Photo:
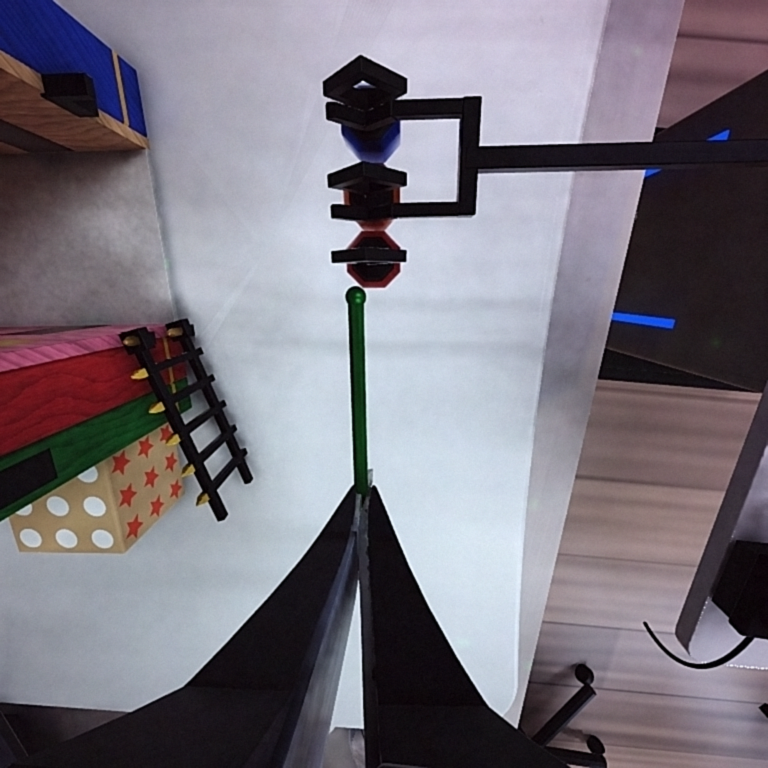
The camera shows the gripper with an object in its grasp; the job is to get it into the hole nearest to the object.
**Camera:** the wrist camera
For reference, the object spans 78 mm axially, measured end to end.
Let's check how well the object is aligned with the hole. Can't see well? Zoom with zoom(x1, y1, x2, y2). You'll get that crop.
zoom(170, 70, 490, 390)
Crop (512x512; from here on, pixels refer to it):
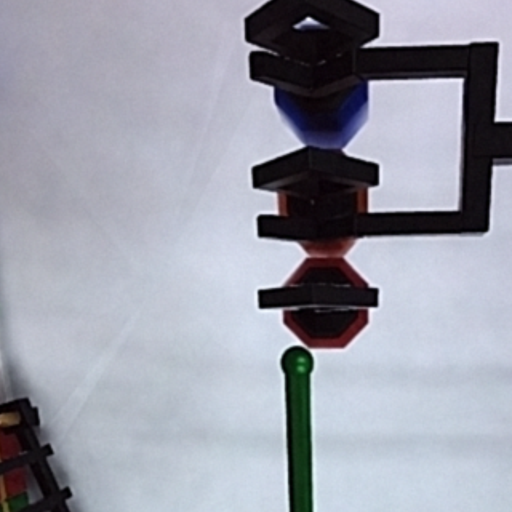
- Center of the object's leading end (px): (296, 345)
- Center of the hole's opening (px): (315, 186)
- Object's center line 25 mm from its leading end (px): (301, 498)
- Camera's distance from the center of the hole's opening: 9.9 cm
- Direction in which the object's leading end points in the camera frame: [-0.01, -0.96, -0.28]
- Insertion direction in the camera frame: [-0.01, -0.96, -0.28]
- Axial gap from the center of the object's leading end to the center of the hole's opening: 22.8 mm
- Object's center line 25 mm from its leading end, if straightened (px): (301, 498)
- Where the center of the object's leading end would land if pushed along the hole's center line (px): (291, 183)
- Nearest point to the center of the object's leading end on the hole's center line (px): (319, 344)
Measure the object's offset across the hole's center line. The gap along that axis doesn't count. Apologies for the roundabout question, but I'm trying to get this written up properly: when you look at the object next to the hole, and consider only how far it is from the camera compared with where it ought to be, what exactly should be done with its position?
Move it farther from the camera
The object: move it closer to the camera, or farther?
Farther
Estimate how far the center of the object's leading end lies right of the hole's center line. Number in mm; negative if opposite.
-3.6
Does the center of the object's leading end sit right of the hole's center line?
No
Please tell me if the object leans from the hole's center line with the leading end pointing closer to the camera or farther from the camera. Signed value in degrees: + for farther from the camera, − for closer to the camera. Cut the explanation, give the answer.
0
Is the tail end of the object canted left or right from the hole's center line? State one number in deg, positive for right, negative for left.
0
